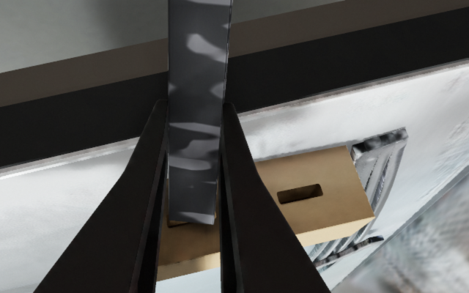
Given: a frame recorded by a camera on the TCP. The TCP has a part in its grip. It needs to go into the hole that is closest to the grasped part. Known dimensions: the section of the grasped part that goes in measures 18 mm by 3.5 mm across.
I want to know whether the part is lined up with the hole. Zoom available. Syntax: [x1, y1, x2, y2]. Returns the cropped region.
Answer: [80, 90, 270, 280]
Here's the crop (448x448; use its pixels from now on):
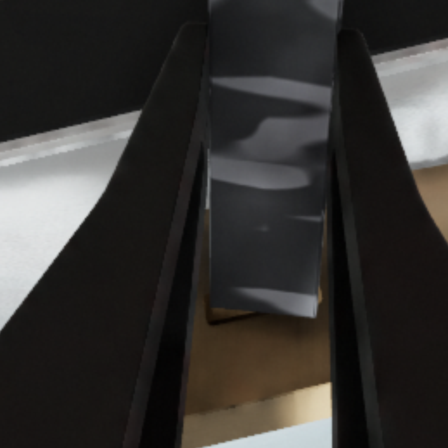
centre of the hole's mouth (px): [262, 298]
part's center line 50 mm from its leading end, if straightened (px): [272, 188]
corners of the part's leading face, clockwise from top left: [212, 293], [317, 304], [315, 320], [208, 309]
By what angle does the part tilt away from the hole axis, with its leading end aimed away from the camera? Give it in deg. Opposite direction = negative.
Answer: -23
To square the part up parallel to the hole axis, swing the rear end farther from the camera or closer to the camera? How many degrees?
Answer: closer, 23°
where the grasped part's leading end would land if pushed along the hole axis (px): [263, 312]
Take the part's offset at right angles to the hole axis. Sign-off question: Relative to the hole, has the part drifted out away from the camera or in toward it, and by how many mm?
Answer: In toward the camera, 2.5 mm
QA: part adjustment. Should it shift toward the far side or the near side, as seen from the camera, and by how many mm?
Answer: Far side, 2.5 mm
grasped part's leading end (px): [263, 306]
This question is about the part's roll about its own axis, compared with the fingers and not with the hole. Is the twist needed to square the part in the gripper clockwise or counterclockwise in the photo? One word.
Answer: counterclockwise
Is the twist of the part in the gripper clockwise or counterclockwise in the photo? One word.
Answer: clockwise
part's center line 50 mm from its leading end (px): [273, 66]
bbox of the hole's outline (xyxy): [201, 271, 323, 327]
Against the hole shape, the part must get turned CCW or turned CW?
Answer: CCW
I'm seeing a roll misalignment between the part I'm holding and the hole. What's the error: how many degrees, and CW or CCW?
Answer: 20° CW
